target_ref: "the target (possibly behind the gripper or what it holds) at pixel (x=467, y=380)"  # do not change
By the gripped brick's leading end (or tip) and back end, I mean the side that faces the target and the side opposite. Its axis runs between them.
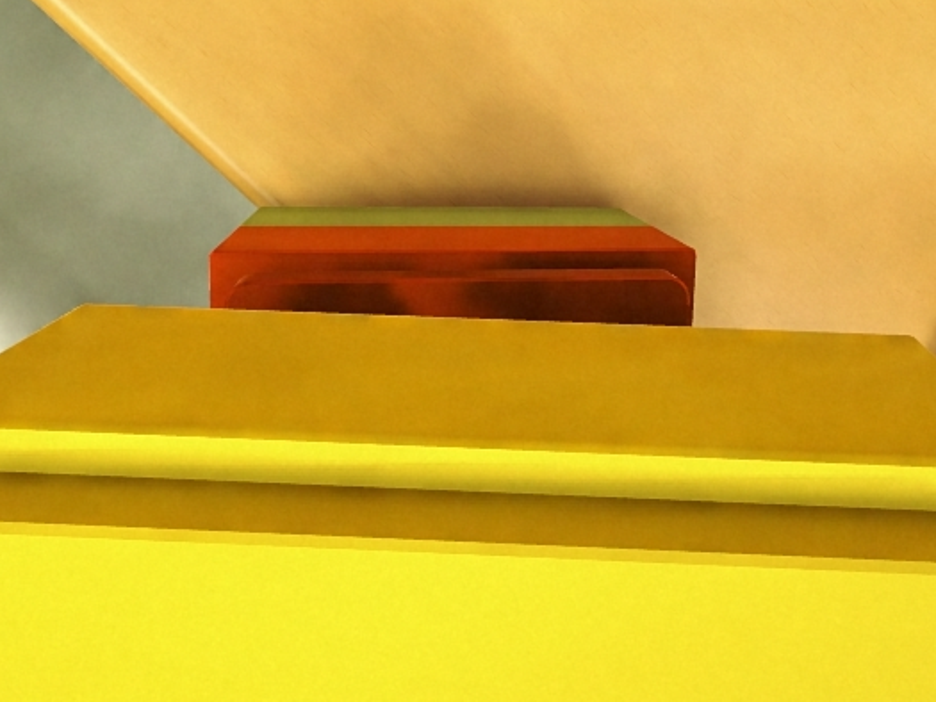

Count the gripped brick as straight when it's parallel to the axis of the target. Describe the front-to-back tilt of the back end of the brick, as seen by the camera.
Leaning away from the camera

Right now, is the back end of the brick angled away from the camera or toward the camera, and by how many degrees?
Away from the camera, 1.7 degrees

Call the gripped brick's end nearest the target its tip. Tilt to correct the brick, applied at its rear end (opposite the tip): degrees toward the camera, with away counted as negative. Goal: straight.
1.7°

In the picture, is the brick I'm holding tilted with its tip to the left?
No

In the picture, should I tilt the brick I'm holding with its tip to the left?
Yes

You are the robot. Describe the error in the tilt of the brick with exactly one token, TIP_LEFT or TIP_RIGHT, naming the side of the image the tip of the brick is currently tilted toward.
TIP_RIGHT

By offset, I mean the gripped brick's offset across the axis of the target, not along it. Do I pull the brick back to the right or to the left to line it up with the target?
right

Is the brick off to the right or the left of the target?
It's off to the left.

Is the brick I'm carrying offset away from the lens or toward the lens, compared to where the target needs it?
It's offset toward the lens.
